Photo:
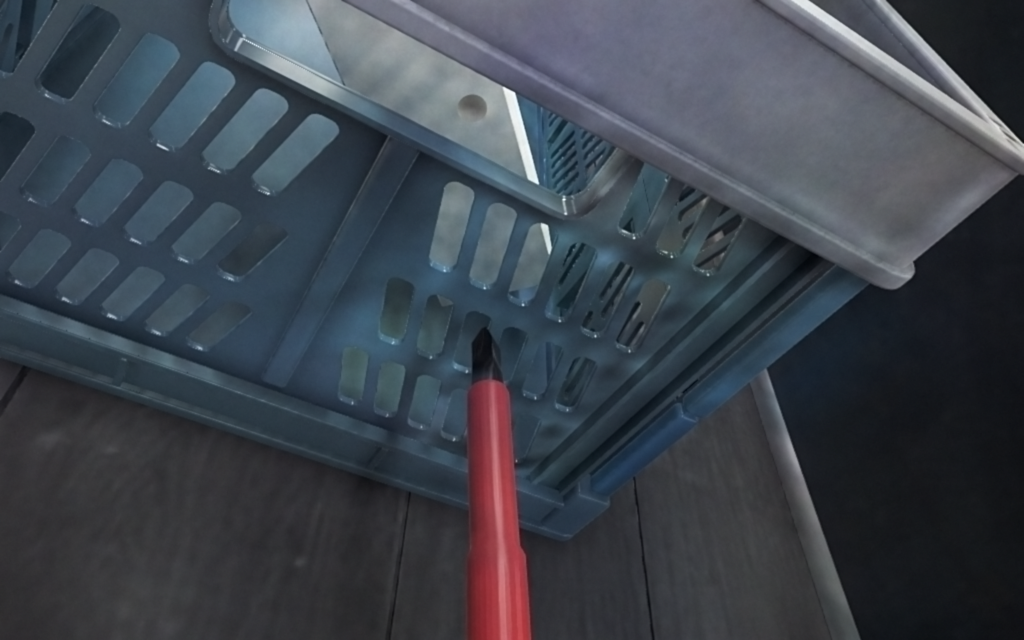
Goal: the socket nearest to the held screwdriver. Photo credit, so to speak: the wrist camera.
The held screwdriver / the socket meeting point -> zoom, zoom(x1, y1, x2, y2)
zoom(250, 60, 770, 580)
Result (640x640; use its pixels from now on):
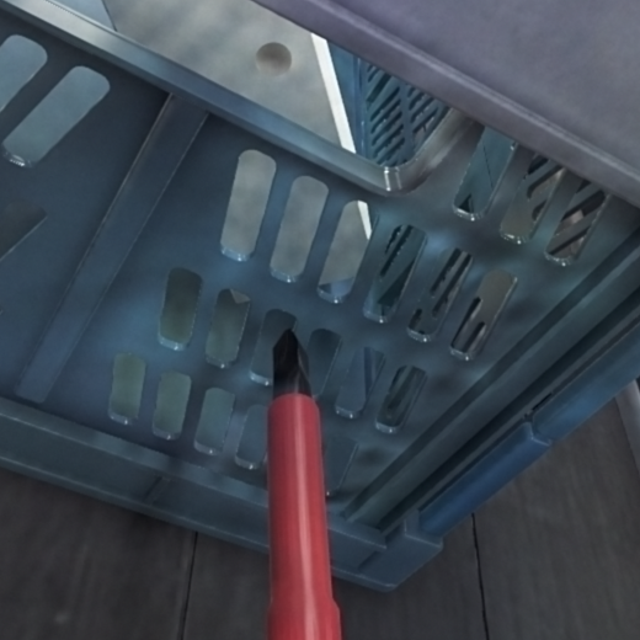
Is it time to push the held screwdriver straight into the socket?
No. Shift the held screwdriver 2.2 mm away from the viewer. Then slide it straight in.
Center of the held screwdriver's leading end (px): (289, 330)
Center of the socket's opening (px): (273, 59)
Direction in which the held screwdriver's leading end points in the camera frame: [-0.06, -0.72, 0.69]
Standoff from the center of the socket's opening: 84.4 mm
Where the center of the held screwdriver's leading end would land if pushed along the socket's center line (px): (272, 50)
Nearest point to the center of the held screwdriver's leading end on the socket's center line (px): (290, 340)
